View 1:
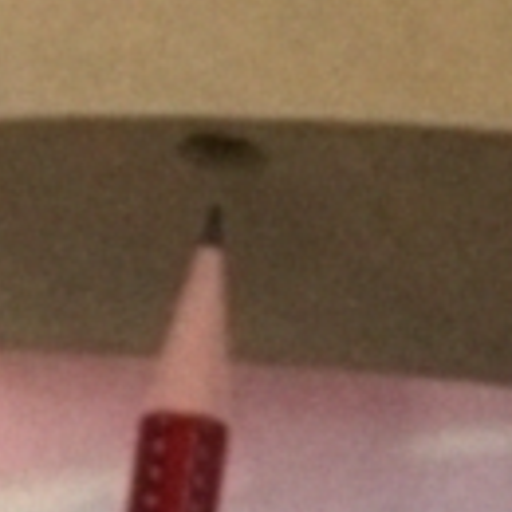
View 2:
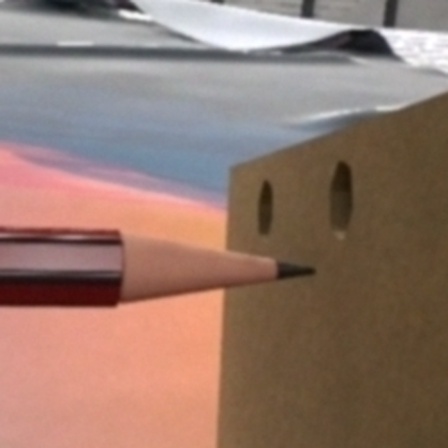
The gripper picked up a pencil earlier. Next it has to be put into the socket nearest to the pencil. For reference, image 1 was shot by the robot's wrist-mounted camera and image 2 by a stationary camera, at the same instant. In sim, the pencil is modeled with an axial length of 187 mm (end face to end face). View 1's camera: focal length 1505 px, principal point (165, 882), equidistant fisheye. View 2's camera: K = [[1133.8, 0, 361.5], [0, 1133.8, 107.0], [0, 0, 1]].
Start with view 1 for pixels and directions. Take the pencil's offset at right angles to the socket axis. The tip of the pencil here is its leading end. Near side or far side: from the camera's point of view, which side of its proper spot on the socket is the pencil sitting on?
Far side
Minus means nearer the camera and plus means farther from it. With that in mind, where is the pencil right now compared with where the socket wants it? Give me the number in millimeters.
+7.3 mm
